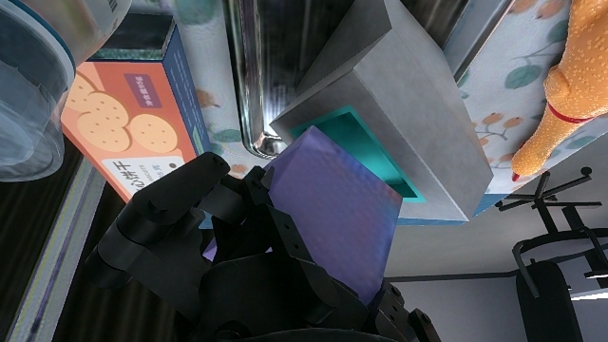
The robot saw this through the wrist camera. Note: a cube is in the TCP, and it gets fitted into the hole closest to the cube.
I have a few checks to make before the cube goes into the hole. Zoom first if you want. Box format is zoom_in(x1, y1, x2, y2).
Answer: zoom_in(210, 70, 480, 340)
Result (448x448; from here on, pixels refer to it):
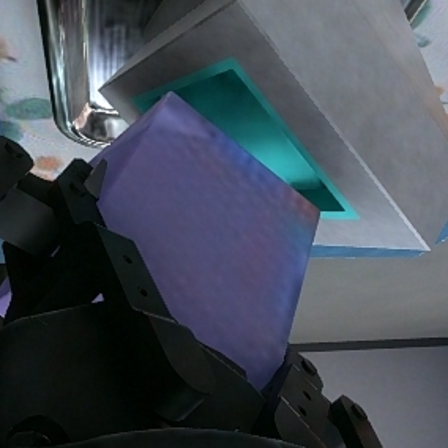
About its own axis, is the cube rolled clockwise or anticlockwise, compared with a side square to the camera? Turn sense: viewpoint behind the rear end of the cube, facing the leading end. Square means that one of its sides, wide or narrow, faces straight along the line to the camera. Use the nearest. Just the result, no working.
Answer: clockwise
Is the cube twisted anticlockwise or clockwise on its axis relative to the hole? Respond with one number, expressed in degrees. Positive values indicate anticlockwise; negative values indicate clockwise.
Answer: +8.5
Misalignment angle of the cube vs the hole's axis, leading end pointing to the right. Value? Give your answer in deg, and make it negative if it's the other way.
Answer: -11.5
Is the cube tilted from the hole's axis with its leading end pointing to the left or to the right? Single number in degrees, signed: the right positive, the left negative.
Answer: -11.5
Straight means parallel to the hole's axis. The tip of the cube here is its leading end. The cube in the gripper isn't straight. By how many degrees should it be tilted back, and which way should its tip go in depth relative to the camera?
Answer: 14.3°, tip toward the camera
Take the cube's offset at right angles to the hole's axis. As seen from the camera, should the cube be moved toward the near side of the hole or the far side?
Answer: far
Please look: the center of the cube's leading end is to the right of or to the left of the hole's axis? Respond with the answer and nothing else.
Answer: left
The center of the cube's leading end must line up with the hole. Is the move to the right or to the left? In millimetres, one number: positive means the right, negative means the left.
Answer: +4
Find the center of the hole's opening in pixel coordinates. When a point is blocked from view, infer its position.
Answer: (231, 152)
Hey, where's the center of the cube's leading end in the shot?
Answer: (190, 186)
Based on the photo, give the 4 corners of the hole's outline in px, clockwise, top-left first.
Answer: (139, 104), (226, 61), (346, 211), (235, 214)
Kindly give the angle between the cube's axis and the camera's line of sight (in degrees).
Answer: 52.7
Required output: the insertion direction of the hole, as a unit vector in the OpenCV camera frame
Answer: [0.61, -0.69, 0.39]
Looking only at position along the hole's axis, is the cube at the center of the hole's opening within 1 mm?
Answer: no
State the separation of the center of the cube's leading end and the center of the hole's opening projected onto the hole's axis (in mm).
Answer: 26
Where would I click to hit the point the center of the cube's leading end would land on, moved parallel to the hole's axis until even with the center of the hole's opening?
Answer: (227, 142)
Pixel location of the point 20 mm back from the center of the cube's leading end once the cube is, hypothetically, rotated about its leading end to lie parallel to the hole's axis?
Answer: (158, 224)
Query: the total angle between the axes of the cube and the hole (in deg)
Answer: 18.3
